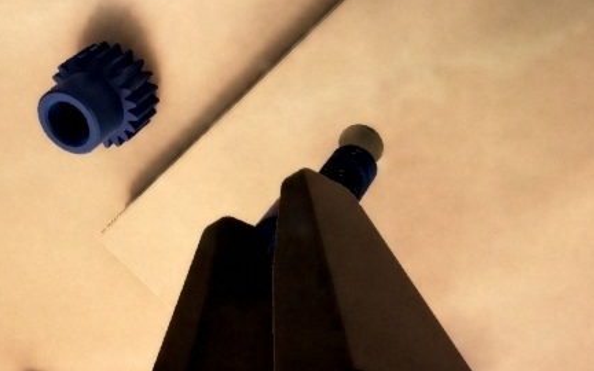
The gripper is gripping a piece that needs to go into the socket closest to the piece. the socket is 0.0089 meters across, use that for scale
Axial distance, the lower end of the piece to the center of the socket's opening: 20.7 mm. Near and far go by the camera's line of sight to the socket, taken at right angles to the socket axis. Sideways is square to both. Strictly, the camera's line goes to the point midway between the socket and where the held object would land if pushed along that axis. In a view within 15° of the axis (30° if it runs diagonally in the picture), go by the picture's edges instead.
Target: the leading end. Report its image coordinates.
(354, 165)
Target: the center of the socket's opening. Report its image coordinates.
(360, 145)
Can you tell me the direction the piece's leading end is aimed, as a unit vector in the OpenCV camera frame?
[0.38, -0.48, 0.79]
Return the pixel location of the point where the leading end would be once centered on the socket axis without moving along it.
(328, 199)
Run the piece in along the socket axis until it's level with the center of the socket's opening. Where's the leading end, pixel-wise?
(385, 113)
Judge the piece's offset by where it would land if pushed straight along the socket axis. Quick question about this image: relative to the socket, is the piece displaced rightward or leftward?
It's displaced rightward.
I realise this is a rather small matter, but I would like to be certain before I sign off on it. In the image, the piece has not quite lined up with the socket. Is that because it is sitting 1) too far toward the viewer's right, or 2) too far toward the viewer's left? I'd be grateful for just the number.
1
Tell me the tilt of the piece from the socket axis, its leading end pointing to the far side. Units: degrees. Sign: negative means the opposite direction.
0
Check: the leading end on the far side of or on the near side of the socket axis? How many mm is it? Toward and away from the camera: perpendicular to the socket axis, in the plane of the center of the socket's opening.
Near side, 9.0 mm
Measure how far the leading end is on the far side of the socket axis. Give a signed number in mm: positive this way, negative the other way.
-9.0
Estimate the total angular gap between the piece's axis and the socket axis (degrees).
3°
